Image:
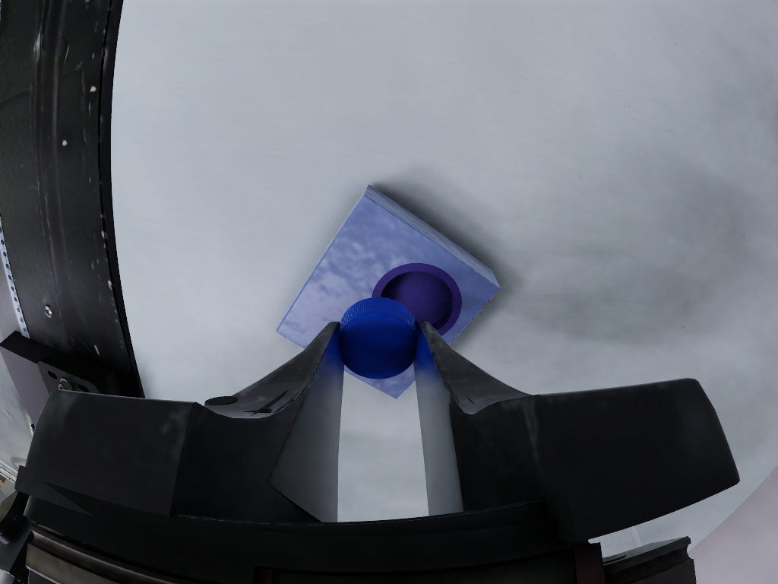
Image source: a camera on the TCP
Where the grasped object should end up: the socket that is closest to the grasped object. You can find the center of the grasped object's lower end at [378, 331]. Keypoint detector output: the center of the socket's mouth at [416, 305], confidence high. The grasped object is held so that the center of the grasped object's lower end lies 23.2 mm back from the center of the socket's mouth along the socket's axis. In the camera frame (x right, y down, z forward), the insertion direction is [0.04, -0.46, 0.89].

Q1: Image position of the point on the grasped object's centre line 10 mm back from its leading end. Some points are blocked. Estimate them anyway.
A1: [377, 345]
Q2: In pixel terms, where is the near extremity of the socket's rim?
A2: [418, 270]
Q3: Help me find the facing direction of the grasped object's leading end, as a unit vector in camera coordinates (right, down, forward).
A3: [-0.01, -0.45, 0.89]
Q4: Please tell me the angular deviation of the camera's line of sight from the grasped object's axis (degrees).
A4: 33
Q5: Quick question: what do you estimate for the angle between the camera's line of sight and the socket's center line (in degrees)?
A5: 29
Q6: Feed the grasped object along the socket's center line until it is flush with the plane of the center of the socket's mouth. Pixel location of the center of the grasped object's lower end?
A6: [381, 303]
